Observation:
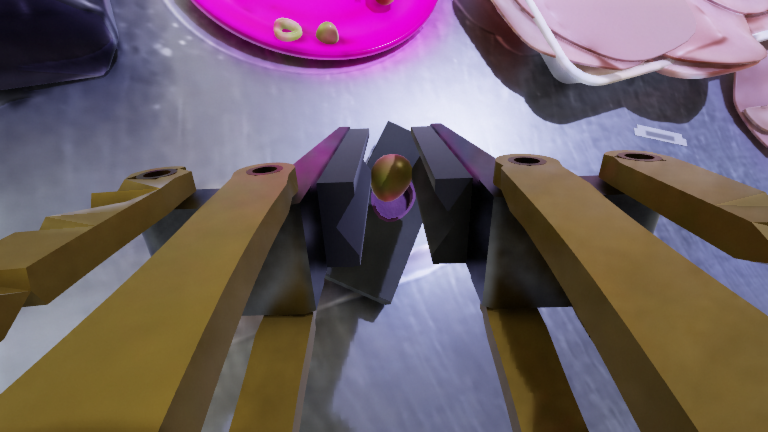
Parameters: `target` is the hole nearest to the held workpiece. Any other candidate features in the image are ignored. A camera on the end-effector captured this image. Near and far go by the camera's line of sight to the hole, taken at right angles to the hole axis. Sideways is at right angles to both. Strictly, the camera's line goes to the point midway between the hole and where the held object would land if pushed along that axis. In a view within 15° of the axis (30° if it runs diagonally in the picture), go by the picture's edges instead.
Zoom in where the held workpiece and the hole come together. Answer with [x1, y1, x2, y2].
[320, 140, 430, 250]
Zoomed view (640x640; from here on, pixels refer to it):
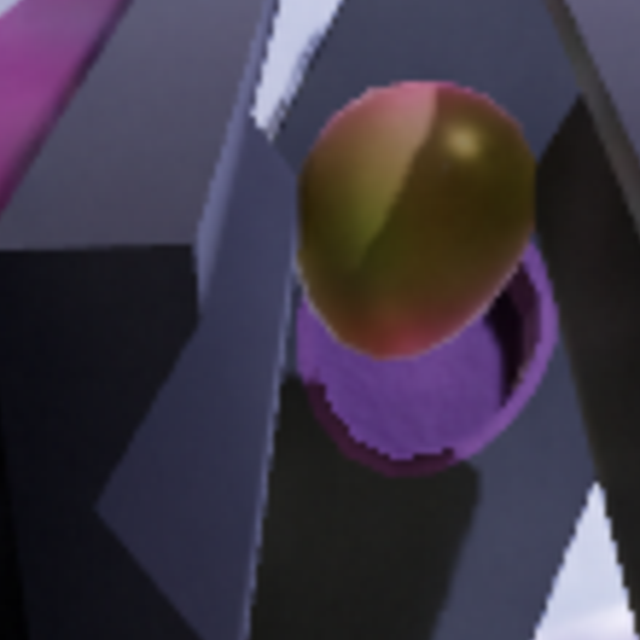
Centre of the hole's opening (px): (428, 335)
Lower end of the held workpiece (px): (410, 228)
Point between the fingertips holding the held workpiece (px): (412, 80)
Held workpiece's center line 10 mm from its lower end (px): (437, 192)
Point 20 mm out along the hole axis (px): (480, 243)
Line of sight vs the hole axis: 23°
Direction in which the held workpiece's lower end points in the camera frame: [-0.16, 0.13, 0.98]
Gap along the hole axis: 22.2 mm
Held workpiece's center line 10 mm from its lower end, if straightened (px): (437, 169)
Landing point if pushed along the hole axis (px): (361, 333)
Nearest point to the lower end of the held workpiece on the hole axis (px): (487, 231)
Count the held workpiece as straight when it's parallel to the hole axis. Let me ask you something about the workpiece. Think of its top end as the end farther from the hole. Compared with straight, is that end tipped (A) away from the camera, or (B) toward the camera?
B
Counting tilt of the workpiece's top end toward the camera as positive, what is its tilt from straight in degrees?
8°
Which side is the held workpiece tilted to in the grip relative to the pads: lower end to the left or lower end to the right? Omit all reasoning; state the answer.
Left
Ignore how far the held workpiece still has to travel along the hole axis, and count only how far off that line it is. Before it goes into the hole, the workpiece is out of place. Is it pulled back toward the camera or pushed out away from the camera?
Pulled back
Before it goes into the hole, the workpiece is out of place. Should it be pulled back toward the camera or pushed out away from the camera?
Pushed out
